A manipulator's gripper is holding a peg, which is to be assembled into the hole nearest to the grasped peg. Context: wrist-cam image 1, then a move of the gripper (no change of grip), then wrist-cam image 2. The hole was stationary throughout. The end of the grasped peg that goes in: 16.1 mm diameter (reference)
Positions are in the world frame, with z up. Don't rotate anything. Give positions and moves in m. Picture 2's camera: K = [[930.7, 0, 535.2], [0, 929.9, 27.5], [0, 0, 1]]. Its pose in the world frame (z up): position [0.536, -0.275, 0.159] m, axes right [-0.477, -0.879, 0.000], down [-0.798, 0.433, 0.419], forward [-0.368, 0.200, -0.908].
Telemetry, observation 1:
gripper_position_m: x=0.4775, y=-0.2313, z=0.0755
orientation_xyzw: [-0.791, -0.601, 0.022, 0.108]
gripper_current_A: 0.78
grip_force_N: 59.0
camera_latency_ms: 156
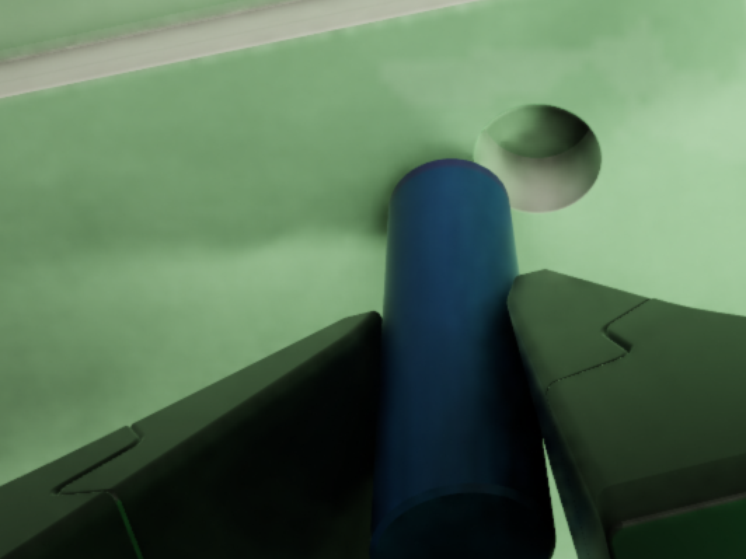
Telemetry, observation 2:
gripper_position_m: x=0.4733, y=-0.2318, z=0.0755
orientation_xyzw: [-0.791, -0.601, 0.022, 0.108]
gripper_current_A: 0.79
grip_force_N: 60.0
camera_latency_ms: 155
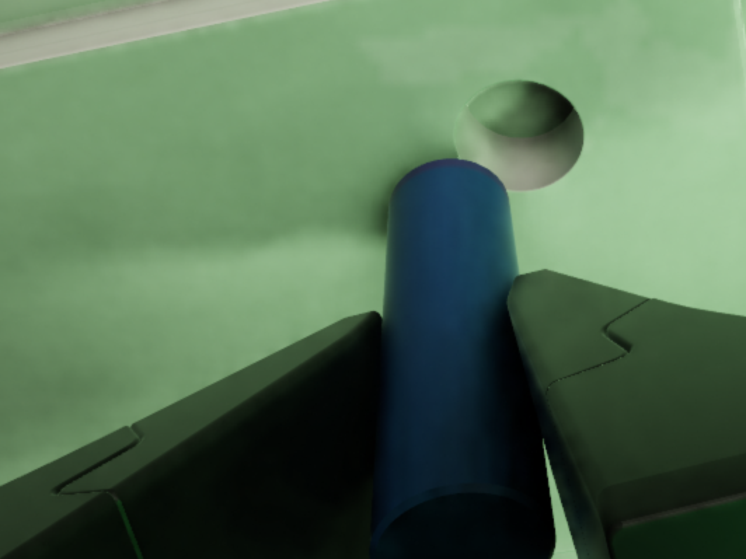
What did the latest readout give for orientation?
[-0.791, -0.601, 0.022, 0.108]
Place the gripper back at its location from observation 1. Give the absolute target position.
x=0.4775, y=-0.2313, z=0.0755
